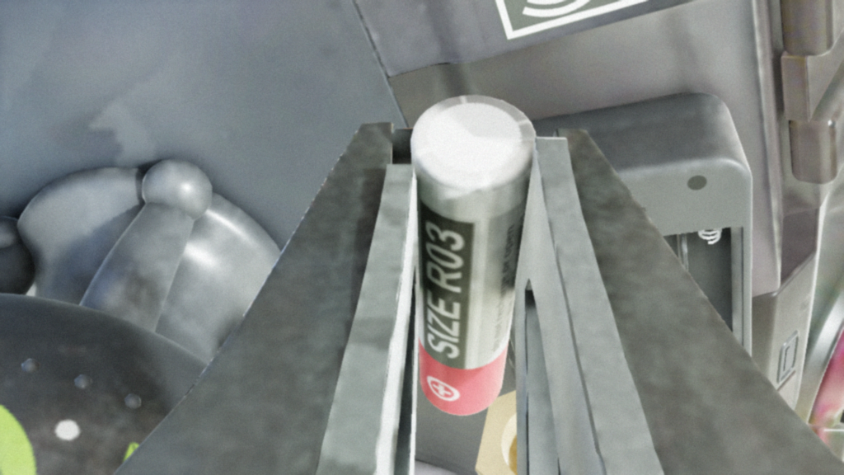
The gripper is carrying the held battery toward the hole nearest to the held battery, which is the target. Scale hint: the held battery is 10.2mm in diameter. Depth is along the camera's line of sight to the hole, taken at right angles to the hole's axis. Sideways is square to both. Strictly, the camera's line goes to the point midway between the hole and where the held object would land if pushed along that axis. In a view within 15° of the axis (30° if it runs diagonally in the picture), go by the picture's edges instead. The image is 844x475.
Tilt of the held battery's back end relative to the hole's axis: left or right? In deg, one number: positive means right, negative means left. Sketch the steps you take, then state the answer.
Leading end at [460, 382]
30 mm back along its center line: [468, 242]
If it were straight, that would be at [385, 251]
The difference has a component of 78.5 px right
At about 10.45 px/mm, that's 78.5 / 10.45 = 7.5 mm
Its back end leans asin(7.5 / 30) = 14° that way, so its leading end points left
Final answer: 14
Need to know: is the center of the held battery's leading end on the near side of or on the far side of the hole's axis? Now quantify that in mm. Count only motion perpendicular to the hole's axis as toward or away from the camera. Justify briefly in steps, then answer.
Leading end at [460, 382], hole at [543, 441]
Gap along the axis ≈ 33.4 mm
Pushed straight in, it lands at [511, 471]
Its miss has a component of 11.9 px to the near side
Scale that way ≈ 6.11 px/mm
Offset = 11.9 / 6.11 = 1.9 mm
Final answer: near side, 1.9 mm
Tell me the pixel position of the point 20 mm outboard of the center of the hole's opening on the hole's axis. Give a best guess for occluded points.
[520, 390]
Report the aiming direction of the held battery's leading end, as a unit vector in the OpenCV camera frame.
[0.02, 0.59, 0.81]
